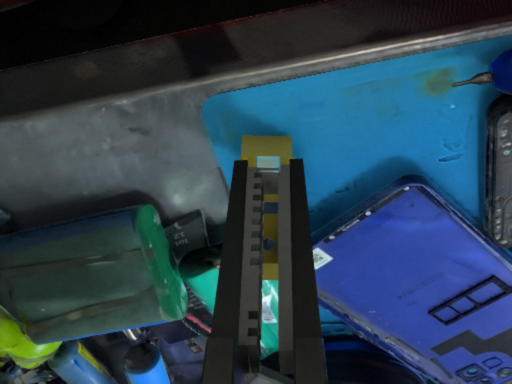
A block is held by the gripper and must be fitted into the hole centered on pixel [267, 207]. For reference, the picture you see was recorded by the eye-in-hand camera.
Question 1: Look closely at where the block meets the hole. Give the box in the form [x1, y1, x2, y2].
[150, 120, 320, 290]
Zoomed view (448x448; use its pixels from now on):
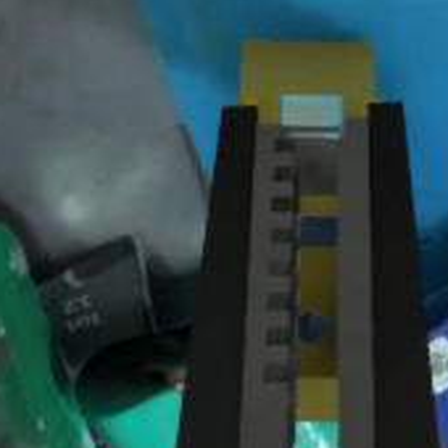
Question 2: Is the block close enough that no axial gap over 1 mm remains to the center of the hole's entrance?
No
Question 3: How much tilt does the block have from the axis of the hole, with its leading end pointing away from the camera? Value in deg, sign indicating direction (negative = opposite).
0
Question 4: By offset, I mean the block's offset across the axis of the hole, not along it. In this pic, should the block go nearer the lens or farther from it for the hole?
Farther
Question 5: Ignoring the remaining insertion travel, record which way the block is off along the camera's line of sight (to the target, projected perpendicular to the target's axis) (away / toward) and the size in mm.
Toward, 8.4 mm
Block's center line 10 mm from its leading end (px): [318, 126]
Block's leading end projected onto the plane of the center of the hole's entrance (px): [310, 291]
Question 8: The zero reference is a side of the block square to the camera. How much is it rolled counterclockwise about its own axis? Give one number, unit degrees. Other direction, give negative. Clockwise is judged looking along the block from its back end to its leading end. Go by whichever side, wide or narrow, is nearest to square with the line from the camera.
1
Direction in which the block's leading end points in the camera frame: [0.00, 0.57, 0.82]
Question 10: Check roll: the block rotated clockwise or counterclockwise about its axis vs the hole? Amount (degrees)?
0°
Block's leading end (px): [316, 183]
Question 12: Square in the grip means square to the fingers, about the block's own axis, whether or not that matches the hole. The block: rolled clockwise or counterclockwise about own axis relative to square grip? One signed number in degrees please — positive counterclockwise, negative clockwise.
0
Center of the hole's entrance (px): [310, 231]
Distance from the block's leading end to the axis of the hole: 8.4 mm
